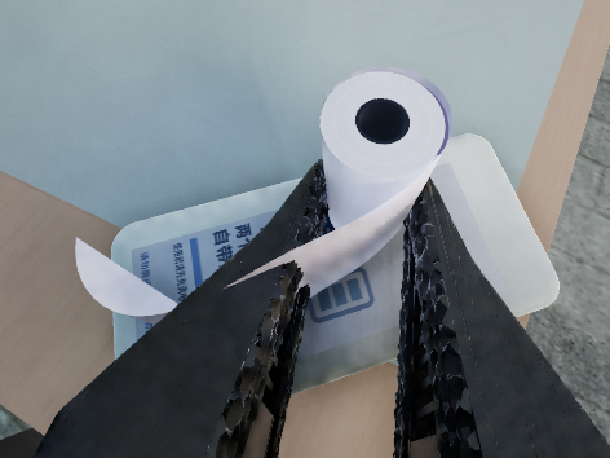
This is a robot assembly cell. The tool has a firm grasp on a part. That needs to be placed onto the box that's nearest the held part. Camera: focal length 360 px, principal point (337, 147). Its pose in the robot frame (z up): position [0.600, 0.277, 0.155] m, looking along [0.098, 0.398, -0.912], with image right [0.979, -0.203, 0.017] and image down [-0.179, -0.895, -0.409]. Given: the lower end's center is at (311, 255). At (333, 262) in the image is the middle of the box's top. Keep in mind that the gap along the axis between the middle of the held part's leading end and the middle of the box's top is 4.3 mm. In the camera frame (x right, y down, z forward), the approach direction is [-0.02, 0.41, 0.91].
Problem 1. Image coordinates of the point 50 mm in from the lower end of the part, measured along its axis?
(294, 204)

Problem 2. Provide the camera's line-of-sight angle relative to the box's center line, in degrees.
7°

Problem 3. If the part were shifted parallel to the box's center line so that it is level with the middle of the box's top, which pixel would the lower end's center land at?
(312, 256)

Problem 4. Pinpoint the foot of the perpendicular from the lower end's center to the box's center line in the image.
(333, 260)

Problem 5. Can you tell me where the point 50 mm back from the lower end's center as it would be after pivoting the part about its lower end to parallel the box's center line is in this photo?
(299, 221)

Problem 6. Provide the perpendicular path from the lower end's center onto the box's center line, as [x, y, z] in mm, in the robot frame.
[6.7, -3.1, 0.0]

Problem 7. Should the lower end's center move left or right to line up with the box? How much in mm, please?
right, 7 mm

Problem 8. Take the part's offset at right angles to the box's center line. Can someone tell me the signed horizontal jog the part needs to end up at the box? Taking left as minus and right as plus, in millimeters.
+7 mm

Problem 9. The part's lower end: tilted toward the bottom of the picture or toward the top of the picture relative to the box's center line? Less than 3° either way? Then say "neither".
down

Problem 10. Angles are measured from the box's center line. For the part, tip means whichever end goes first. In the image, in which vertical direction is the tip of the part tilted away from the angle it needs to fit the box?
Down

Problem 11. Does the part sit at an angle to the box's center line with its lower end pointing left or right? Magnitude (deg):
right, 1°

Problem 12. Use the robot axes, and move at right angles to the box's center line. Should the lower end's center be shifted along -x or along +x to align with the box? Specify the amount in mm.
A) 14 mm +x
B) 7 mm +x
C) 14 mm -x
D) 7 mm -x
B

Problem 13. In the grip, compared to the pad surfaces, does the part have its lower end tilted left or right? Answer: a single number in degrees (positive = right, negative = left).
0

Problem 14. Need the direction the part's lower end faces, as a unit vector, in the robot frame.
[0.01, -0.07, -1.00]

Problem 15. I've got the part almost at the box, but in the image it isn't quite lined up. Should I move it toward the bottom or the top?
bottom
